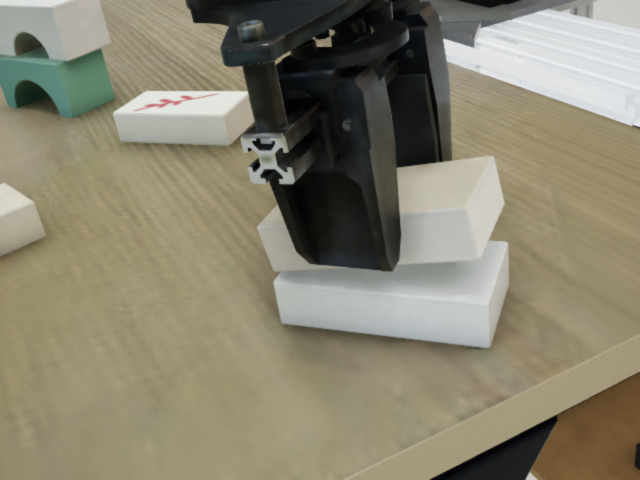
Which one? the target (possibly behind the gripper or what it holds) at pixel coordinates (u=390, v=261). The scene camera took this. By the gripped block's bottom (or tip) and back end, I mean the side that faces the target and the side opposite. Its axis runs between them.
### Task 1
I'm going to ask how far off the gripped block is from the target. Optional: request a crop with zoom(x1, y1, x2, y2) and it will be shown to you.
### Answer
zoom(170, 60, 550, 440)
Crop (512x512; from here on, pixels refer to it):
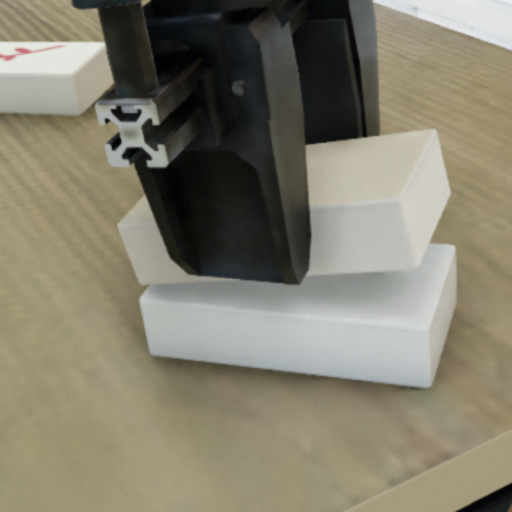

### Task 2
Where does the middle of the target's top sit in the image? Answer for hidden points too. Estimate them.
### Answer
(297, 270)

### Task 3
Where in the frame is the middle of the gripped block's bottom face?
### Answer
(292, 241)

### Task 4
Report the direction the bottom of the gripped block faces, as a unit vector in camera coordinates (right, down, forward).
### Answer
[0.30, 0.86, 0.41]

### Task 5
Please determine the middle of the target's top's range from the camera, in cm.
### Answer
21.2 cm

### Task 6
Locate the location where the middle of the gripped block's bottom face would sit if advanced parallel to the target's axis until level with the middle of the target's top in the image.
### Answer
(295, 270)

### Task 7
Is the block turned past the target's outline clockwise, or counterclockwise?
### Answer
clockwise

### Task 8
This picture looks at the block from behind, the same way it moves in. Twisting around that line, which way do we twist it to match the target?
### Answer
Counterclockwise.

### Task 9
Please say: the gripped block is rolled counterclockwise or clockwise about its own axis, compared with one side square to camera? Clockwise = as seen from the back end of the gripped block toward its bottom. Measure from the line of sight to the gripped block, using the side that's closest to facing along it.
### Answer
clockwise

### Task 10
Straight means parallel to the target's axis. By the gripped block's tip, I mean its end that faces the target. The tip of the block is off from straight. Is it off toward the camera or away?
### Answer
toward
